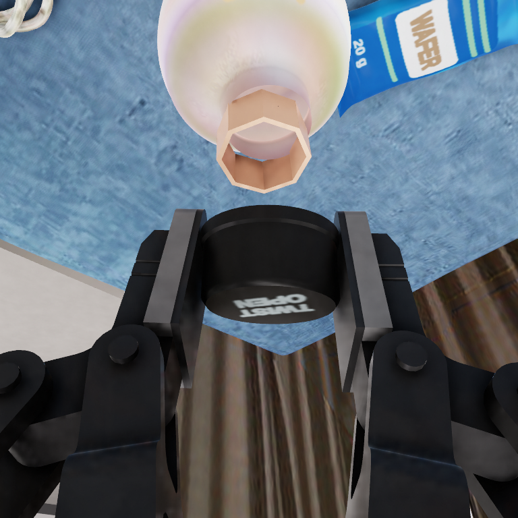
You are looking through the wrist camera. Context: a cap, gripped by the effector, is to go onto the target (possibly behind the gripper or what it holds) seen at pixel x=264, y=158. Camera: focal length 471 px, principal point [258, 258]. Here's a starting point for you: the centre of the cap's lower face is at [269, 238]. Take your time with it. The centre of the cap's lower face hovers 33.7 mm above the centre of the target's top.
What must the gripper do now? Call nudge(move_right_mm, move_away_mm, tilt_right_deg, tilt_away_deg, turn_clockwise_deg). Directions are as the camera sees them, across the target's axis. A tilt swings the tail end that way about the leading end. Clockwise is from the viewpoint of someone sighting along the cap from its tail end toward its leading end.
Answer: nudge(0.1, 2.9, 4, -16, 0)
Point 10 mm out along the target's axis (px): [265, 181]
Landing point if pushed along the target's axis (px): [263, 150]
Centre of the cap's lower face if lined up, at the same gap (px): [270, 246]
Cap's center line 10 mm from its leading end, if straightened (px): [271, 271]
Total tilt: 17 deg
